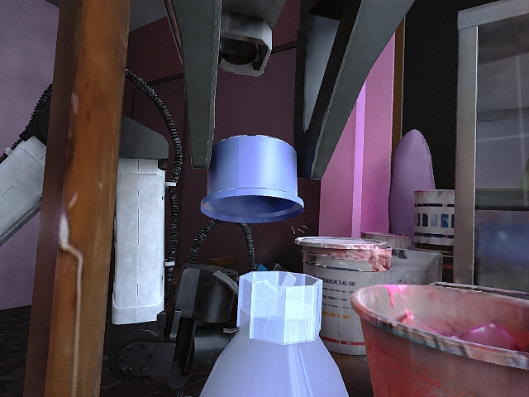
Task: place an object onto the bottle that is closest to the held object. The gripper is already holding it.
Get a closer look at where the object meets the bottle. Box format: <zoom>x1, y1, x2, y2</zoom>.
<zoom>40, 90, 340, 390</zoom>
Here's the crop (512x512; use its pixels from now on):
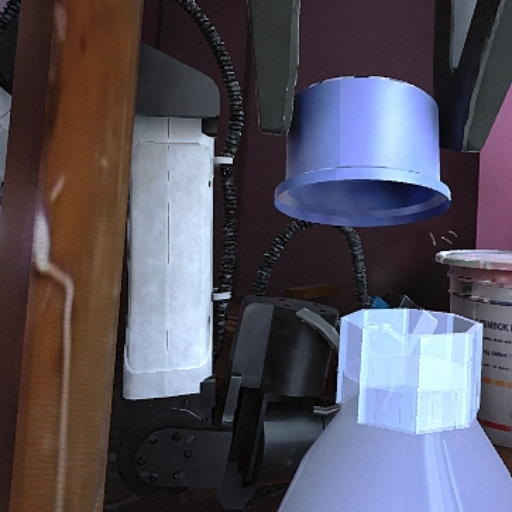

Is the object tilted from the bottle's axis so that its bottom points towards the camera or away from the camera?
Towards

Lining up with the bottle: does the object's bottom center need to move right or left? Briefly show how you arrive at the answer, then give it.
Bottom at x=362, y=206, bottle at x=412, y=320
Gap along the axis ≈ 21.6 mm
Pushed straight on, it lands at x=356, y=321
Its miss has a component of 56.2 px left
Scale that way ≈ 5.24 px/mm
Offset = 56.2 / 5.24 = 10.7 mm
=> Right

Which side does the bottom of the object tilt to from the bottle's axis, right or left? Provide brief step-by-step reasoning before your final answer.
Bottom at x=362, y=206
20 mm back along its center line: x=363, y=110
If it were straight, that would be at x=368, y=102
The difference has a component of 6.3 px left
At about 5.1 px/mm, that's 6.3 / 5.1 = 1.2 mm
Its top leans asin(1.2 / 20) = 3° that way, so its bottom points right
=> Right

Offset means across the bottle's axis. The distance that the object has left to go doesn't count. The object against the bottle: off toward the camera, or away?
toward the camera

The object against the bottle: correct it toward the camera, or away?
away
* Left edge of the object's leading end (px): x=275, y=207
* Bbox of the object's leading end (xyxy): [274, 179, 450, 226]
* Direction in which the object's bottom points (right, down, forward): [0.01, 0.95, -0.30]
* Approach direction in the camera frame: [-0.05, 1.00, -0.05]
